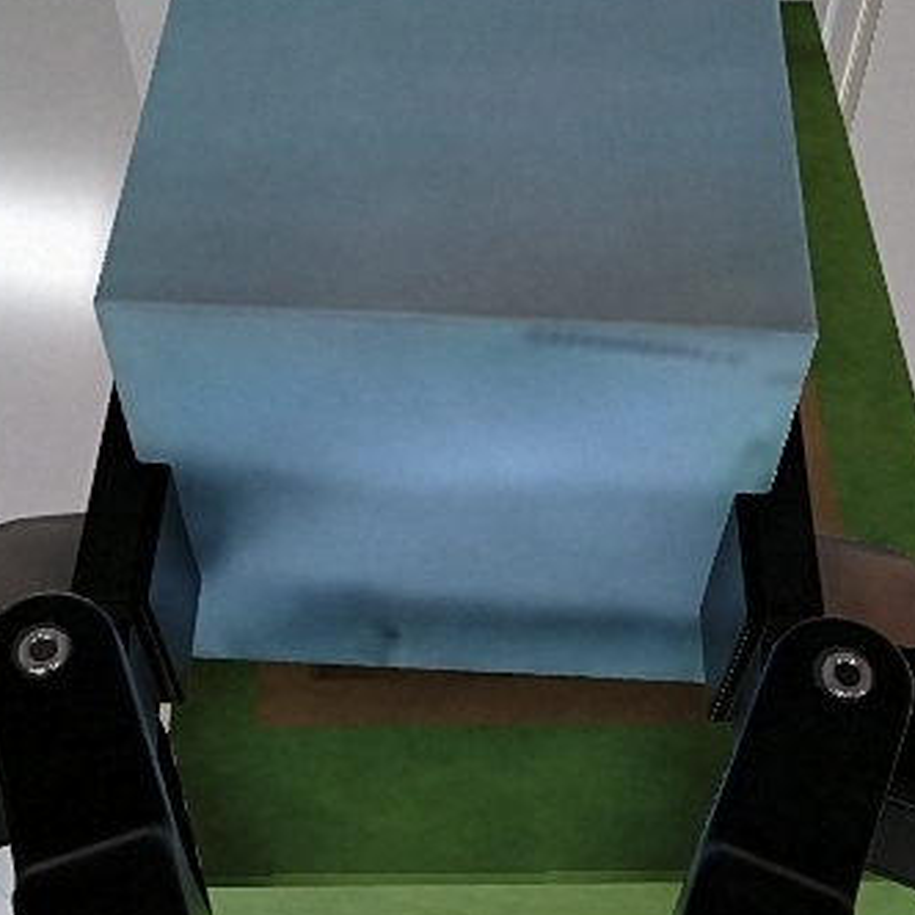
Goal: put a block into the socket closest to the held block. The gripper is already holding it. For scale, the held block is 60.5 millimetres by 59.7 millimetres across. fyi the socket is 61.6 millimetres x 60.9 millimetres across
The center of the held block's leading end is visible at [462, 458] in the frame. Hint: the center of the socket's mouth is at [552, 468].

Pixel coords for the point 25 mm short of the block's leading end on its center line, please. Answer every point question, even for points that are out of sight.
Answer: [465, 328]
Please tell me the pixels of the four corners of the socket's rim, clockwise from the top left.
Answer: [327, 296], [753, 294], [824, 675], [308, 679]
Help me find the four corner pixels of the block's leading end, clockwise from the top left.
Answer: [257, 272], [690, 290], [712, 685], [190, 659]
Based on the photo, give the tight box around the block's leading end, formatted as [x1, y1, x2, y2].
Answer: [190, 272, 712, 685]
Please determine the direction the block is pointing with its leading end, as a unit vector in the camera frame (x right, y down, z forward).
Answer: [0.00, 0.58, 0.81]
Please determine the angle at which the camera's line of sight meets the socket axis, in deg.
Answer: 37.0
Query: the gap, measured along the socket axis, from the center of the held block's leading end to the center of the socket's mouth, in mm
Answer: 5.8
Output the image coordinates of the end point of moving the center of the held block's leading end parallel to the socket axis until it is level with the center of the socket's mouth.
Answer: [461, 485]
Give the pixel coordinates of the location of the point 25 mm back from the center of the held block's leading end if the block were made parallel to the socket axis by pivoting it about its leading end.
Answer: [465, 324]
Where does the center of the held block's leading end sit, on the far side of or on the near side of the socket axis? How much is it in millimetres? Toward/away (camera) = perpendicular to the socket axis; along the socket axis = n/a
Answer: 3.8 mm to the near side
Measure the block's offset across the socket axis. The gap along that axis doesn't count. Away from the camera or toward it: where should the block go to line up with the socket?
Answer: Away from it
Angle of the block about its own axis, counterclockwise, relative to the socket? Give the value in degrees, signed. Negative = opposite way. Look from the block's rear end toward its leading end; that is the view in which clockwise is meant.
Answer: -3.8
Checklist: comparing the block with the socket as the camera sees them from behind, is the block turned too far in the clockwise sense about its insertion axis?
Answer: Yes
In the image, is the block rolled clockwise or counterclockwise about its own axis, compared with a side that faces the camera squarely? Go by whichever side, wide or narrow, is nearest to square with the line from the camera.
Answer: clockwise
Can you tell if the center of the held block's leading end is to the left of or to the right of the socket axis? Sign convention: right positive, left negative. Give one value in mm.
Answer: -11.6
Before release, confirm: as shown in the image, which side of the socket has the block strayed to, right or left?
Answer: Left
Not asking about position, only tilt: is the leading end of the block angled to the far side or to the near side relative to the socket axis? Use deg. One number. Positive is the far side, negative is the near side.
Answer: 1.1
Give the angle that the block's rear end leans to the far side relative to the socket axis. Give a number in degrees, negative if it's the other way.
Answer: -1.1
